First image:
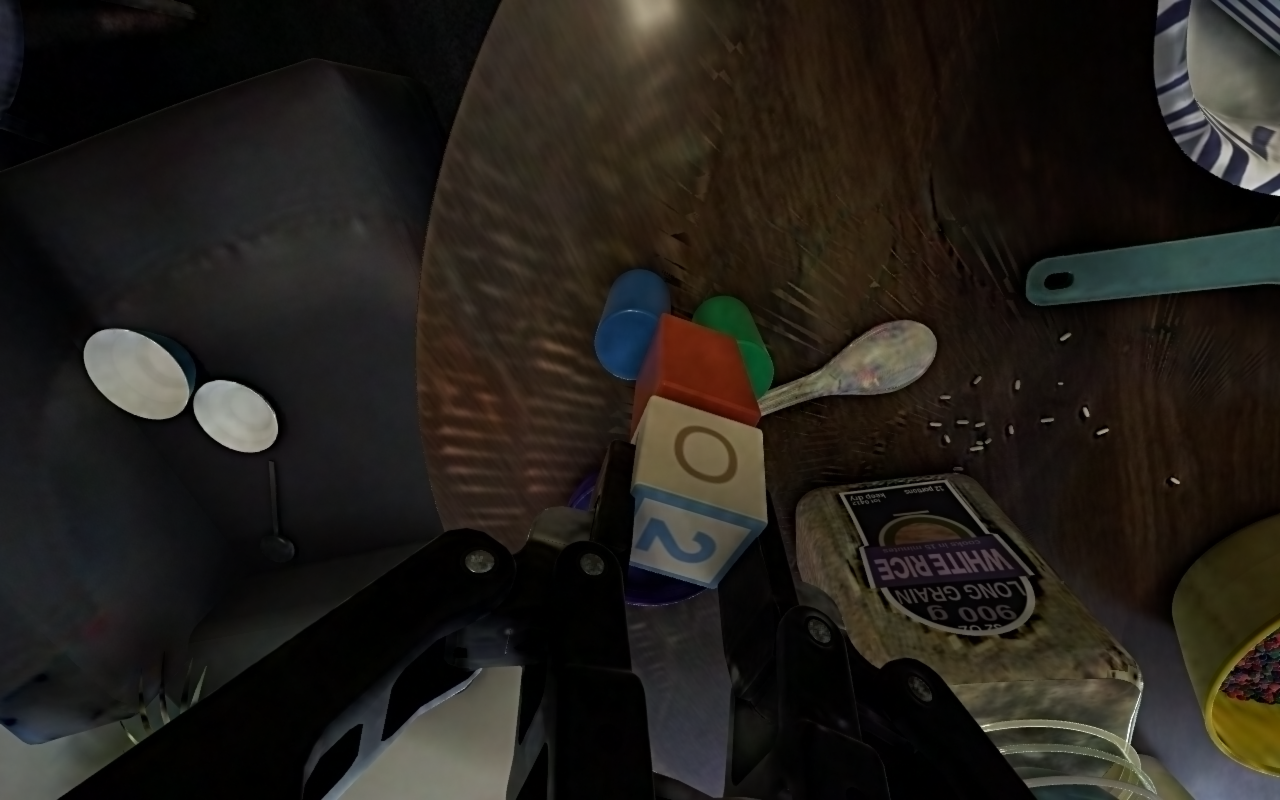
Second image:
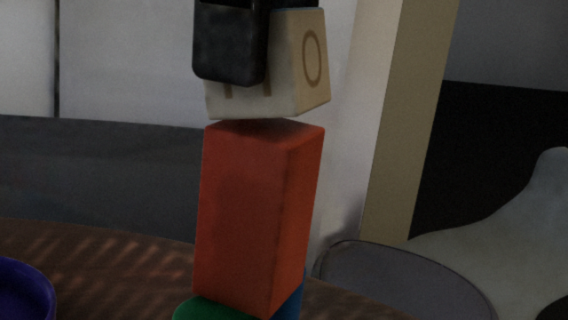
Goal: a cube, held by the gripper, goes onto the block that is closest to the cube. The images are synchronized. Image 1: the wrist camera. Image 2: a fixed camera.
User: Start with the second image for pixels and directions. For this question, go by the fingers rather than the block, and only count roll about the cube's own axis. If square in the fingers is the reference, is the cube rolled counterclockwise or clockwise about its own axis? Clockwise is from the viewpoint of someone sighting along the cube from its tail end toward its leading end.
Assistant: counterclockwise

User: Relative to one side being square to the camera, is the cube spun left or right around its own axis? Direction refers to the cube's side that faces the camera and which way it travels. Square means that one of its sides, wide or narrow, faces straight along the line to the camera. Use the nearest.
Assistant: left
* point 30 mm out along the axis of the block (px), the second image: (278, 31)
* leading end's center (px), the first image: (687, 448)

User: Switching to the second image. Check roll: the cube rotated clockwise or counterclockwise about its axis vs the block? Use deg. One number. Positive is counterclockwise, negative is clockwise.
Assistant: 1
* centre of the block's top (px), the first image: (692, 441)
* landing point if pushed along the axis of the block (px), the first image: (686, 439)
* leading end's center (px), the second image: (272, 110)
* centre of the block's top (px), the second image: (267, 126)

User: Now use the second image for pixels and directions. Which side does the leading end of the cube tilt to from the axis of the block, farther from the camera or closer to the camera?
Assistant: closer
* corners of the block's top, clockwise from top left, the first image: (661, 379), (764, 414), (720, 496), (625, 466)
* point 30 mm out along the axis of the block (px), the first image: (698, 510)

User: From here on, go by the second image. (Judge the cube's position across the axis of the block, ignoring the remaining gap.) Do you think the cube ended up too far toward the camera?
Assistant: No
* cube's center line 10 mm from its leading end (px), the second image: (268, 79)
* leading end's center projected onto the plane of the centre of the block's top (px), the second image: (270, 125)
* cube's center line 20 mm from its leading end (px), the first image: (682, 507)
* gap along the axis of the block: 0.0048 m

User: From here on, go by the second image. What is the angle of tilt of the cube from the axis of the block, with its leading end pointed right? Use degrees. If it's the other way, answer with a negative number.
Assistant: 13

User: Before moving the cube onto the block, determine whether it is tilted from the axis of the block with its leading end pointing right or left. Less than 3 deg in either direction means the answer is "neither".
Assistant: right
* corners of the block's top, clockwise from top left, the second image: (202, 125), (248, 108), (327, 127), (290, 148)

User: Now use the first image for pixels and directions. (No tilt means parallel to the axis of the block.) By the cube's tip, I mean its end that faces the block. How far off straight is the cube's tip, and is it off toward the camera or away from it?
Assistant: 13°, toward the camera

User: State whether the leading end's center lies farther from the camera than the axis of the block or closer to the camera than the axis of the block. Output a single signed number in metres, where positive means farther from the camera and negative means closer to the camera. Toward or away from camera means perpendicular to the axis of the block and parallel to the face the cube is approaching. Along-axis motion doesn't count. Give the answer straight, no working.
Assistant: -0.0009

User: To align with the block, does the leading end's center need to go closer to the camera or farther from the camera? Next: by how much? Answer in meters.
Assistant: 0.0009 m farther
